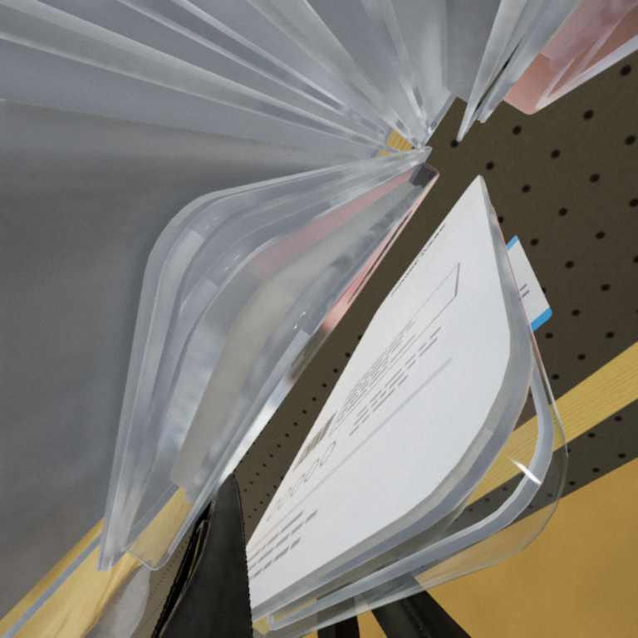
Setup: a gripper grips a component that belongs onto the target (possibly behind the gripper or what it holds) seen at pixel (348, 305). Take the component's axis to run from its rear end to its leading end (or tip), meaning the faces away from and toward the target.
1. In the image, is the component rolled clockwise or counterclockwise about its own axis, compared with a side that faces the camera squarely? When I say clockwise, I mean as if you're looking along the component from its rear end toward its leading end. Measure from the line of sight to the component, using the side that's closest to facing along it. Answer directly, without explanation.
counterclockwise
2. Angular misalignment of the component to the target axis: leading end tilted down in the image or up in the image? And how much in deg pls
0 deg
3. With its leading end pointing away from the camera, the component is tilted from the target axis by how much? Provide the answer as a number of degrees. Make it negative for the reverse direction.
1
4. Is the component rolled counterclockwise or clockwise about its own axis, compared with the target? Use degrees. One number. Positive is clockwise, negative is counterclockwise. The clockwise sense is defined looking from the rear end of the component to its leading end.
0
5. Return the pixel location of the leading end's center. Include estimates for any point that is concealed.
(390, 317)
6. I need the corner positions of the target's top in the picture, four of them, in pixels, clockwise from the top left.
(442, 171), (354, 300), (152, 584), (303, 342)
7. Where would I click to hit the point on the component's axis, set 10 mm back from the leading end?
(411, 331)
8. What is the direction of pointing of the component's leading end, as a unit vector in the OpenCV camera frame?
[-0.82, -0.57, 0.07]
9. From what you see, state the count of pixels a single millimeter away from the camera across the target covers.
0.1
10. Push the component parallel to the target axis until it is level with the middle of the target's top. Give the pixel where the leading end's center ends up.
(356, 294)
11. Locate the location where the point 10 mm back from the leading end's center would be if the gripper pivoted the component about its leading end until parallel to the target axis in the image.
(411, 331)
